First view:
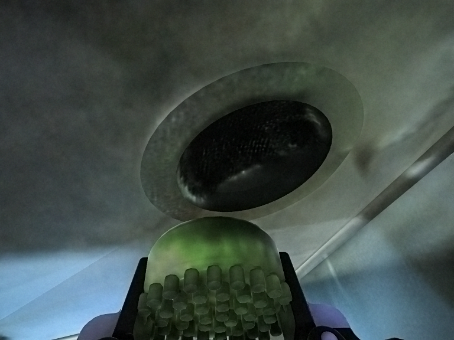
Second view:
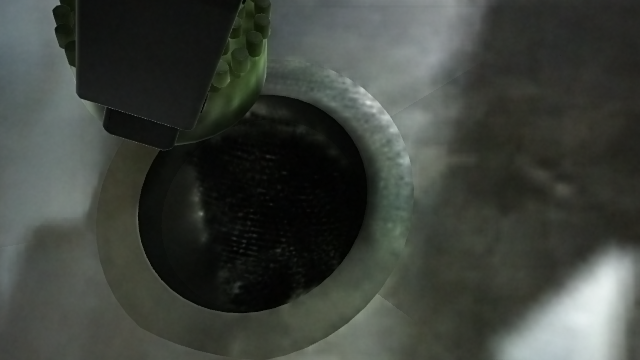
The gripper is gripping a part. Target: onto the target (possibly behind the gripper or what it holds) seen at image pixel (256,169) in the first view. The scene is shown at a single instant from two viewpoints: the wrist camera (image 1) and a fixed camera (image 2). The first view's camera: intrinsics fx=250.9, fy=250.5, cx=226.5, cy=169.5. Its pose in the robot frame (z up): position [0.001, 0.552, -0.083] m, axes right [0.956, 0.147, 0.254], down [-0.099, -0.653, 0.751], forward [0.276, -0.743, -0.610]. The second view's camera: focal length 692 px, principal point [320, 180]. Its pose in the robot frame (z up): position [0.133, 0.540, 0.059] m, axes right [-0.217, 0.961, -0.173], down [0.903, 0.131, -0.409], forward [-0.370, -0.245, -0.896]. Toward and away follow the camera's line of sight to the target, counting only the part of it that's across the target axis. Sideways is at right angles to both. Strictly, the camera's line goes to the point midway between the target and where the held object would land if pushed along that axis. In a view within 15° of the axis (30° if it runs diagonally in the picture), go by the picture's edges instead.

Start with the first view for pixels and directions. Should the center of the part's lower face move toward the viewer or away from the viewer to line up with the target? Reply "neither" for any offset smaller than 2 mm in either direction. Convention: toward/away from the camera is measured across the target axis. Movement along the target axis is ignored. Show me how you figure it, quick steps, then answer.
The first view: leading end at [214, 254], target at [256, 169]
The second view: leading end at [174, 77], target at [249, 195]
Let g be the gap along the axis, d the offset away from the first view's camera, and s the offset to the right in the first view
s ≈ -34.2 mm
In the first view it looks 30.9 mm out along the axis: 0.82 g + 0.57 d + 0.09 s = 30.9
In the second view it looks 1.5 mm across the axis (right is positive): -0.89 d - 0.45 s = 1.5
Solving: g = 30.6 mm, d = 15.6 mm
So: toward

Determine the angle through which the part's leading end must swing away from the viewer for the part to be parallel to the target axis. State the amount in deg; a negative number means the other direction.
-15

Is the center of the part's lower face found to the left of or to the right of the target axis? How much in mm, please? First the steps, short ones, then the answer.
Leading end at [214, 254], target at [256, 169]
Gap along the axis ≈ 30.7 mm
Pushed straight on, it lands at [202, 203]
Its miss has a component of 62.2 px to the left
Scale that way ≈ 1.82 px/mm
Offset = 62.2 / 1.82 = 34.2 mm
So: 34.2 mm left

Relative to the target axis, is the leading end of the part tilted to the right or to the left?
right
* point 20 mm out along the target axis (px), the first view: [270, 200]
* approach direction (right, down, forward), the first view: [-0.25, -0.75, 0.61]
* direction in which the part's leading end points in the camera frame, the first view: [-0.08, -0.60, 0.79]
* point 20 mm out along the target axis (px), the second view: [233, 172]
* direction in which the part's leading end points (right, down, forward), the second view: [-0.08, 0.55, 0.83]
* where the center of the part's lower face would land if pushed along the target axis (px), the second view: [203, 121]
